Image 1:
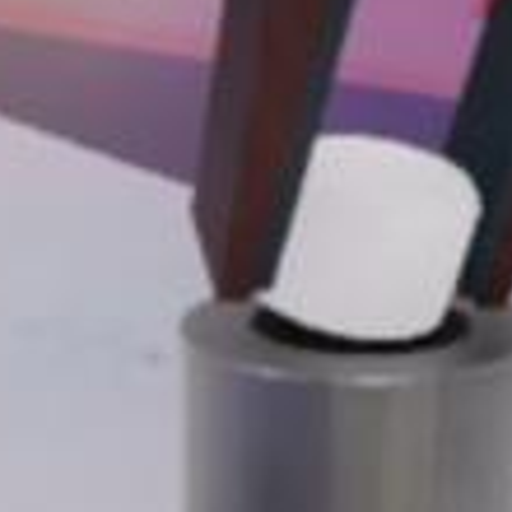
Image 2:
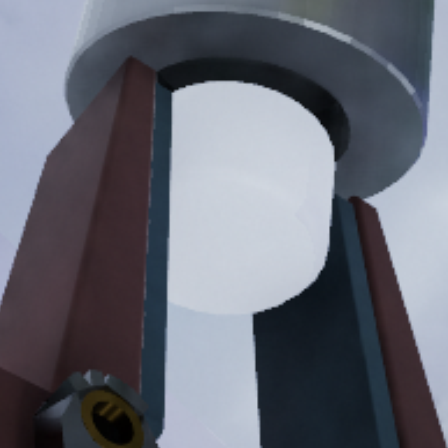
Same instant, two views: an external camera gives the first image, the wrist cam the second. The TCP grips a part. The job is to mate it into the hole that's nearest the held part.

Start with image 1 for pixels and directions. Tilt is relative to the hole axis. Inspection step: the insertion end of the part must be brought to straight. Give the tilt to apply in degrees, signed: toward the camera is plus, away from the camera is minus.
10°

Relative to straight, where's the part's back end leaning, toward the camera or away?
It's leaning toward the camera.

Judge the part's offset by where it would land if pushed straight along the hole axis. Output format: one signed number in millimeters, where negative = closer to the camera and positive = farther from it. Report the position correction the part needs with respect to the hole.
-2.2

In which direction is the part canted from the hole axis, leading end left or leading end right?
Left
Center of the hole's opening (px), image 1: (360, 322)
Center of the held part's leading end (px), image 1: (346, 291)
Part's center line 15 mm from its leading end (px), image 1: (369, 192)
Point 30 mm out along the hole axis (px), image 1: (364, 107)
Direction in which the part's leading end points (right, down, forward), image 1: [-0.16, 0.95, 0.27]
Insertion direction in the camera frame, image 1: [0.01, 1.00, 0.09]
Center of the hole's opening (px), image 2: (241, 124)
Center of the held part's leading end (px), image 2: (233, 157)
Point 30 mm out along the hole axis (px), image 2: (209, 322)
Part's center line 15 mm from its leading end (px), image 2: (220, 237)
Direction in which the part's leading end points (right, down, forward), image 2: [0.14, -0.64, 0.75]
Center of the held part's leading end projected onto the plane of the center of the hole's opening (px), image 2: (237, 134)
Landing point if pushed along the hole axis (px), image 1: (346, 317)

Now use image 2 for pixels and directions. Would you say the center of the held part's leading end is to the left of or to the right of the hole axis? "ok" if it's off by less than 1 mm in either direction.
ok

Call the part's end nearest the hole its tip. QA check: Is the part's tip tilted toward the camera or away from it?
The tip is tilted 15° away from the camera.

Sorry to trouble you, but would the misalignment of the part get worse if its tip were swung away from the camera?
Yes
